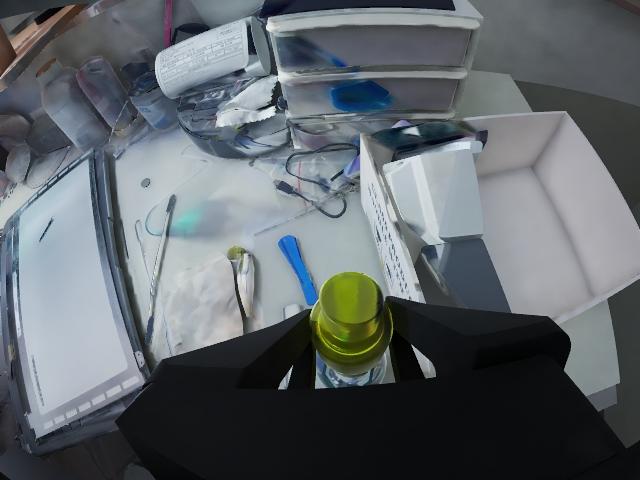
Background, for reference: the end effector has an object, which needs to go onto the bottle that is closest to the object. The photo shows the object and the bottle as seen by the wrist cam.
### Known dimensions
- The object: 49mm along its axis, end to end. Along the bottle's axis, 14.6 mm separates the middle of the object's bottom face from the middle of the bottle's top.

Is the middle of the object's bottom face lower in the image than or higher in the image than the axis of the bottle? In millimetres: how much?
11 mm higher
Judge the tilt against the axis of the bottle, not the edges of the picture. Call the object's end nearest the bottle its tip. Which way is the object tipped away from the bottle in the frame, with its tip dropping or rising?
dropping
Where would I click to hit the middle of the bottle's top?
(348,368)
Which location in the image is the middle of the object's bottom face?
(350,340)
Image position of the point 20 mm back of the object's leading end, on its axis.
(350,327)
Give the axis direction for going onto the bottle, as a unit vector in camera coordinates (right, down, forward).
[0.09, 0.42, 0.90]
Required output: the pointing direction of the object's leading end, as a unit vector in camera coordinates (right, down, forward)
[0.08, 0.52, 0.85]
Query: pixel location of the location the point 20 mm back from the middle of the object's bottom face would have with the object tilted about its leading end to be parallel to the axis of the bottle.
(350,333)
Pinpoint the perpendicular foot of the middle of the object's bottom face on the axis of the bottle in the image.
(348,367)
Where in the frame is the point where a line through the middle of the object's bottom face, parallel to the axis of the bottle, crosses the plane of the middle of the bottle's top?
(350,343)
